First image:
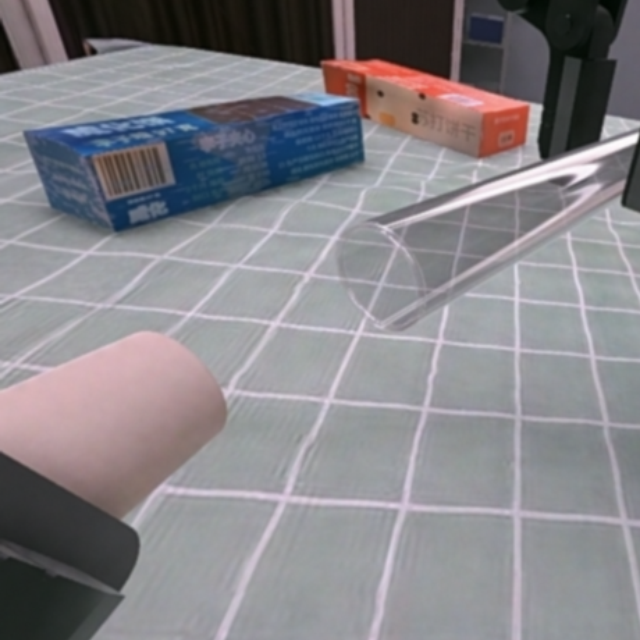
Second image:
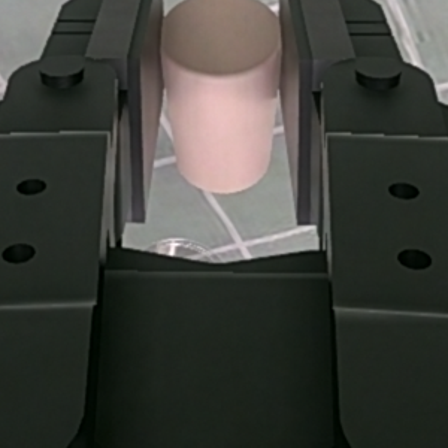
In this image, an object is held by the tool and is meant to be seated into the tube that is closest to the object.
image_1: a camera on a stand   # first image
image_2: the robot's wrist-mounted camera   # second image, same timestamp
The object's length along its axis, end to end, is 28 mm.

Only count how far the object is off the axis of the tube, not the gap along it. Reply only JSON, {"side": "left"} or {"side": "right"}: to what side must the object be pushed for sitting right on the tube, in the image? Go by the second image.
{"side": "left"}

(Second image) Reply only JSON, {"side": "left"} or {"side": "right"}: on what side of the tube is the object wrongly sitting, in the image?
{"side": "right"}

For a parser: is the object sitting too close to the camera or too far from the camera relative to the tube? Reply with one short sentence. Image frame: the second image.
It is too far from the camera.

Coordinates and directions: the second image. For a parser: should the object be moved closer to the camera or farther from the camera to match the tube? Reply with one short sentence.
It should be moved closer to the camera.

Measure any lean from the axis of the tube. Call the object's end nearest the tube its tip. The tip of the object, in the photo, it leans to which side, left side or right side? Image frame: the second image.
right
